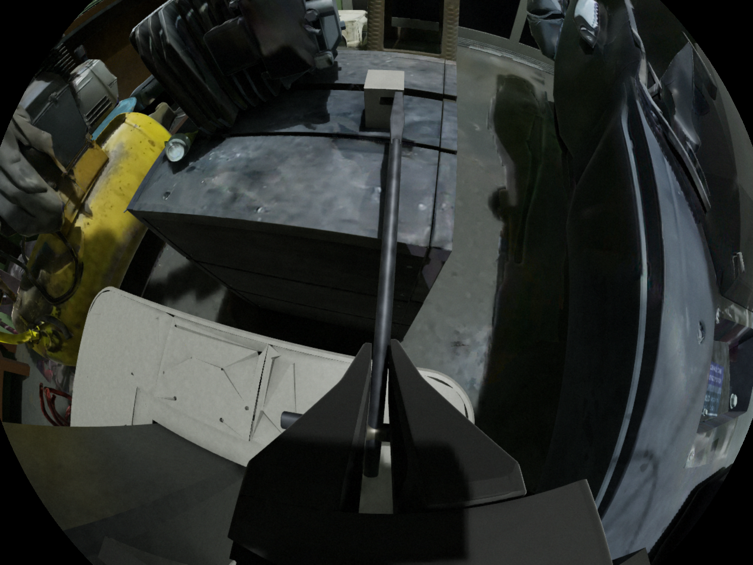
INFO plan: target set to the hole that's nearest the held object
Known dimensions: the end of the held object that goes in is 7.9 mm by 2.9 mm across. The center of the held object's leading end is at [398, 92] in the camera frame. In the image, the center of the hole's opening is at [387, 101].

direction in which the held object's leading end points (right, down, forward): [0.08, -0.97, 0.23]
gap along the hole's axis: 12 mm
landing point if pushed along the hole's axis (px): [399, 84]
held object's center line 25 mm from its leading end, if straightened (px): [397, 111]
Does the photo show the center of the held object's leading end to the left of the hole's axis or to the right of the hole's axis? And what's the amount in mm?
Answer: 7 mm right
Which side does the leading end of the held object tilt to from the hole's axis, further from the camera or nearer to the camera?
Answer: nearer
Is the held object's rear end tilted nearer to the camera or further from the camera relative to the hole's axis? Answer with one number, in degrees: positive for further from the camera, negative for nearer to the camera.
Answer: 7
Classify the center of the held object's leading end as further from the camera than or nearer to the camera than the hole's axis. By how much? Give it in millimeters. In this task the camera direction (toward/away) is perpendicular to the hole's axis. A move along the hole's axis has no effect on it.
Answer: 16 mm nearer
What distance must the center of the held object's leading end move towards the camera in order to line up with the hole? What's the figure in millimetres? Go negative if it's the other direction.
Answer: -16
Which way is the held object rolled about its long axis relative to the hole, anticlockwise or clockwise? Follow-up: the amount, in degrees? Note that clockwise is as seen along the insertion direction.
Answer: Can't tell exactly from this view: probably between 24° clockwise and 3° anticlockwise. A closer look or another angle would help.
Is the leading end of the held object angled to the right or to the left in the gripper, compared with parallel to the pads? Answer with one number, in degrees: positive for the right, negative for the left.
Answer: 3
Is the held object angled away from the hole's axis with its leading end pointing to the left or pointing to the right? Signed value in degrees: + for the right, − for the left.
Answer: 0
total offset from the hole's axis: 17 mm
